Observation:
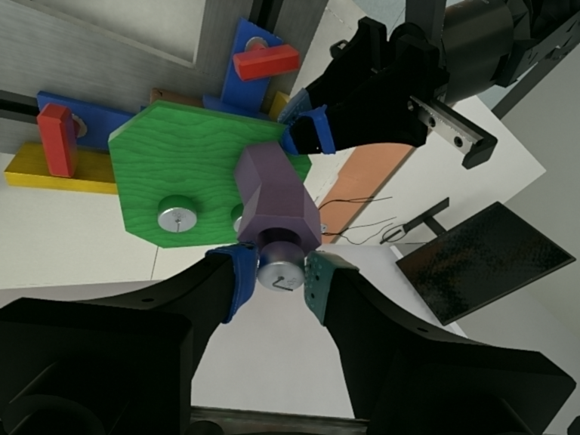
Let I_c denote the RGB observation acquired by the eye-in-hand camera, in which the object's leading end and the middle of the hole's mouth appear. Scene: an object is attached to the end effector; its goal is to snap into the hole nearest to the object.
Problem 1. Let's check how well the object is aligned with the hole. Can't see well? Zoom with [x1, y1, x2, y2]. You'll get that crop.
[220, 180, 330, 290]
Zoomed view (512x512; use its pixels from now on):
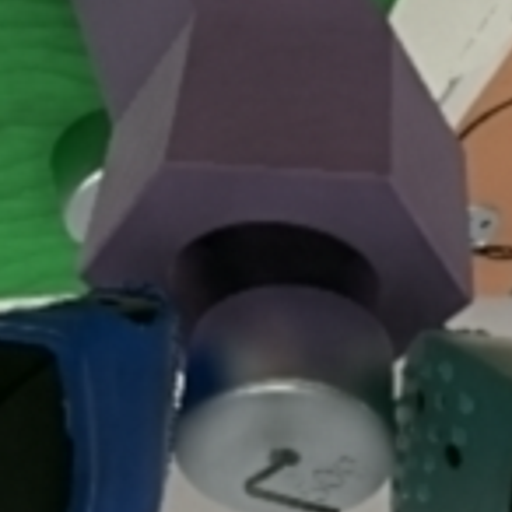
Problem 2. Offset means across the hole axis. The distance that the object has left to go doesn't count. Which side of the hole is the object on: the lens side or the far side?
the far side
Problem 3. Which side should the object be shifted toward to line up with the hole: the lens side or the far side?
the lens side
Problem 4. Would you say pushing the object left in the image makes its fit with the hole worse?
No
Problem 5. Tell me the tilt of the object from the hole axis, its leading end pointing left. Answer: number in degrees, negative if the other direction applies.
0
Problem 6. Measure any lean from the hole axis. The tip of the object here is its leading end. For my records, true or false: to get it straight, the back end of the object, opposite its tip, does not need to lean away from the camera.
False
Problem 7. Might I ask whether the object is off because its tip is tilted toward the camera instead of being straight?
No
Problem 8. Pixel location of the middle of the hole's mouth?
(274, 291)
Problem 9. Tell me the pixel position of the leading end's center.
(291, 355)
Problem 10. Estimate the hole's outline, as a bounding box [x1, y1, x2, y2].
[167, 220, 382, 352]
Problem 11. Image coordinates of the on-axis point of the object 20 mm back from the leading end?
(281, 499)
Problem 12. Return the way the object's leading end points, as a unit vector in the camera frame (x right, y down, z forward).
[0.03, -0.62, 0.78]
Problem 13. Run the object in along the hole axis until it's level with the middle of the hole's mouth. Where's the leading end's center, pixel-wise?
(293, 324)
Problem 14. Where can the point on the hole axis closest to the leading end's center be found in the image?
(271, 323)
